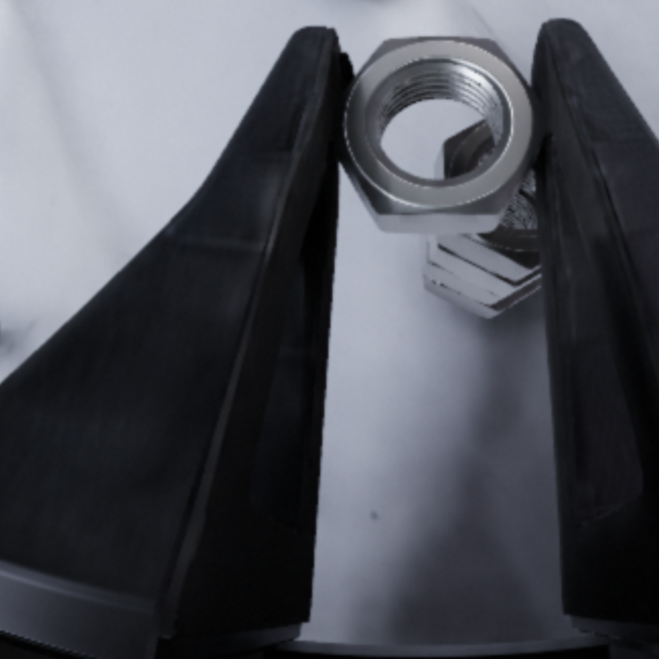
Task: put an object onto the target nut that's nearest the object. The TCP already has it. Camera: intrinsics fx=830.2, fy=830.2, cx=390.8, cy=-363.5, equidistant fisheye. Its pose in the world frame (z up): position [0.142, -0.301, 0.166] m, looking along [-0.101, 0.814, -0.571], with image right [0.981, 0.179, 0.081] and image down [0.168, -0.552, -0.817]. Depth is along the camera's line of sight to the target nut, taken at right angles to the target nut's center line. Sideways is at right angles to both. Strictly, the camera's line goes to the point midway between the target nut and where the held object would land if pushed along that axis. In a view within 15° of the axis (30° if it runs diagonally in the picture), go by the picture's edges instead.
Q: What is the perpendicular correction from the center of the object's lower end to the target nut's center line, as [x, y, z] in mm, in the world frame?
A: [13.8, 1.8, 0.0]
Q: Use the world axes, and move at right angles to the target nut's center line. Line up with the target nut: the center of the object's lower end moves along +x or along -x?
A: +x
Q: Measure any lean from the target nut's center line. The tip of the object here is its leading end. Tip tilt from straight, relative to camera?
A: 4.1° away from the camera.
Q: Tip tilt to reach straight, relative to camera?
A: 4.1° toward the camera.
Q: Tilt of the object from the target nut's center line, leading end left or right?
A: Right
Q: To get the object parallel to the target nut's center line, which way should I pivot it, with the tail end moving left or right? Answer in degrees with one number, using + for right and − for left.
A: +5.1
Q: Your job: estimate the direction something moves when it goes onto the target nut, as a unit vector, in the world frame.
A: [0.00, 0.00, -1.00]
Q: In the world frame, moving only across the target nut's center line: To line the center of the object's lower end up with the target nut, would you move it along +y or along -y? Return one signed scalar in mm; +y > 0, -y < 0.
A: +1.8
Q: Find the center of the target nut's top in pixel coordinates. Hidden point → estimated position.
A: (526, 178)
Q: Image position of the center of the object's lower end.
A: (437, 151)
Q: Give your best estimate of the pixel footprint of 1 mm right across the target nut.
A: 6.9
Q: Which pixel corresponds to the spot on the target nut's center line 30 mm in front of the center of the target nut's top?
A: (582, 98)
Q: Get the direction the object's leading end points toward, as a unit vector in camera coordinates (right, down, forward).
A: [0.03, 0.81, 0.59]
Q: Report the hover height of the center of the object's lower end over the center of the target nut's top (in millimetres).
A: 10.9 mm
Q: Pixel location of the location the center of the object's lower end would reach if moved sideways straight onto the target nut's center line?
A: (543, 154)
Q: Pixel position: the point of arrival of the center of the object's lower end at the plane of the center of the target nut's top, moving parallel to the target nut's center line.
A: (427, 175)
